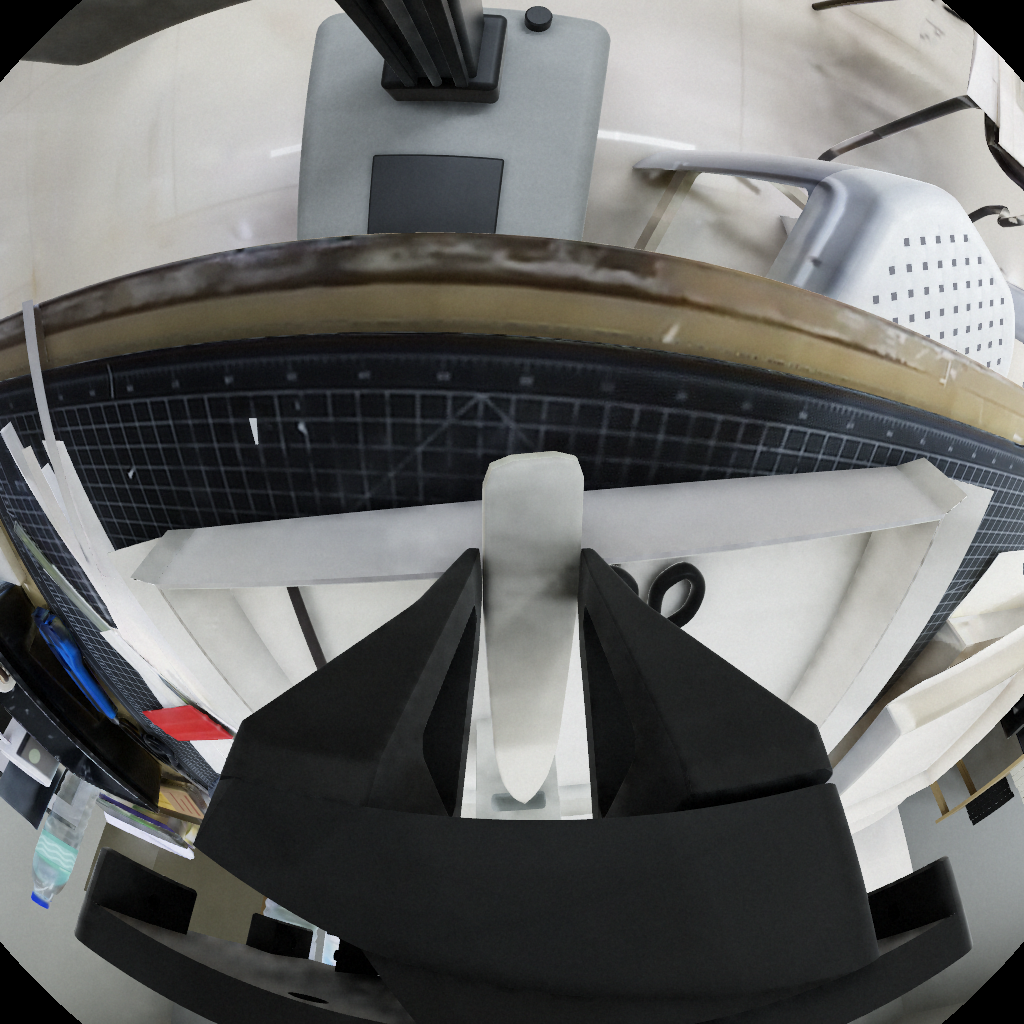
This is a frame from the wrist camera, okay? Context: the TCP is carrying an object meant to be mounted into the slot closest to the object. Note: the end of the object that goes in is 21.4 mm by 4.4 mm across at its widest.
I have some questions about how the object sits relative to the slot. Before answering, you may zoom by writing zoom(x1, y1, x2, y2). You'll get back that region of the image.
zoom(480, 720, 590, 830)
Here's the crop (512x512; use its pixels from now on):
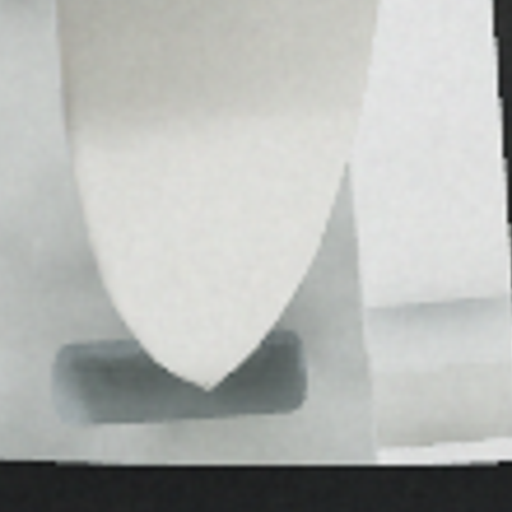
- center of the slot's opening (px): (178, 378)
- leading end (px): (203, 374)
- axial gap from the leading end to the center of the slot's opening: 0.2 mm
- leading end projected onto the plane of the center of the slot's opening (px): (203, 375)
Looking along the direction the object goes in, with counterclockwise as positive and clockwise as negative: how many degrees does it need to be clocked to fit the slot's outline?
-9.2°
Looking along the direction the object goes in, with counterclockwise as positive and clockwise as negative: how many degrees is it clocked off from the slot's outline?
9.2°
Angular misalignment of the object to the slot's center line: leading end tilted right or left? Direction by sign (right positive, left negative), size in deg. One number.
-5.7
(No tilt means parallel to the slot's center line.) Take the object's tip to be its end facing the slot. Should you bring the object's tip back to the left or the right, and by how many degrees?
The right, 5.7°
